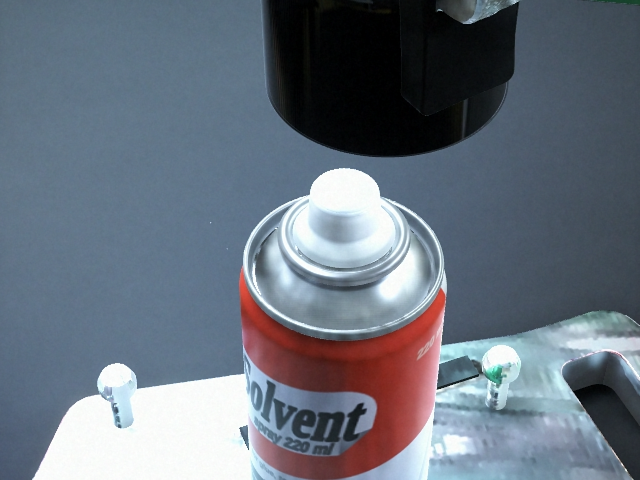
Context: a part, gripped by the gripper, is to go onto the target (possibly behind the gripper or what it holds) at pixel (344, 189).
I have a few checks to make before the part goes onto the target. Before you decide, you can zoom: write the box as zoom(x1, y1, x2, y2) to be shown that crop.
zoom(220, 0, 590, 370)
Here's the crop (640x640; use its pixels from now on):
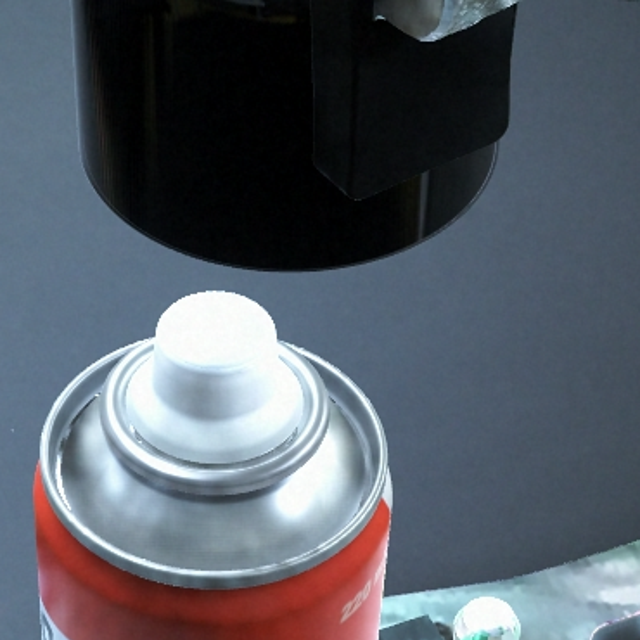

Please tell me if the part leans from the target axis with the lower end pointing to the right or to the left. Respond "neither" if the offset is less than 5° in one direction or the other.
neither

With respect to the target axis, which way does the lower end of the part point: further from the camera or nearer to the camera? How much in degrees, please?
further, 1.3°
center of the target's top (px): (216, 327)
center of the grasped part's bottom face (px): (287, 132)
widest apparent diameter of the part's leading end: 421 px
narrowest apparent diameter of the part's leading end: 265 px
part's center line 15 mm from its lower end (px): (289, 34)
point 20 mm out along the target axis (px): (218, 214)
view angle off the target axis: 47.6°
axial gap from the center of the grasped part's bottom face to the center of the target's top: 34 mm
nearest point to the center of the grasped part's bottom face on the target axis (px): (220, 126)
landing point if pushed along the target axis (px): (278, 334)
